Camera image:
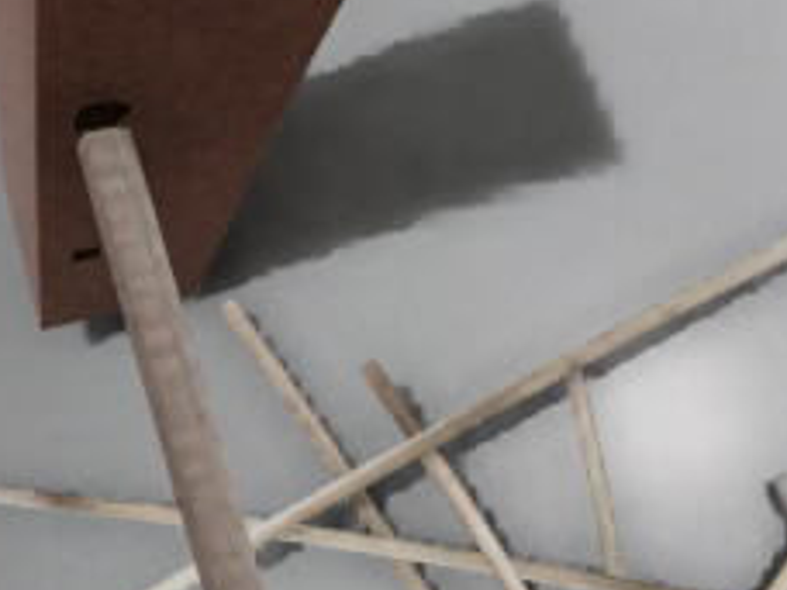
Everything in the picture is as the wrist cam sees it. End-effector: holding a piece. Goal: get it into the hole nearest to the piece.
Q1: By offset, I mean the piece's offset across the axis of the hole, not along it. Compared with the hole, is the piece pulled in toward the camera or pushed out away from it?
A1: Pulled in
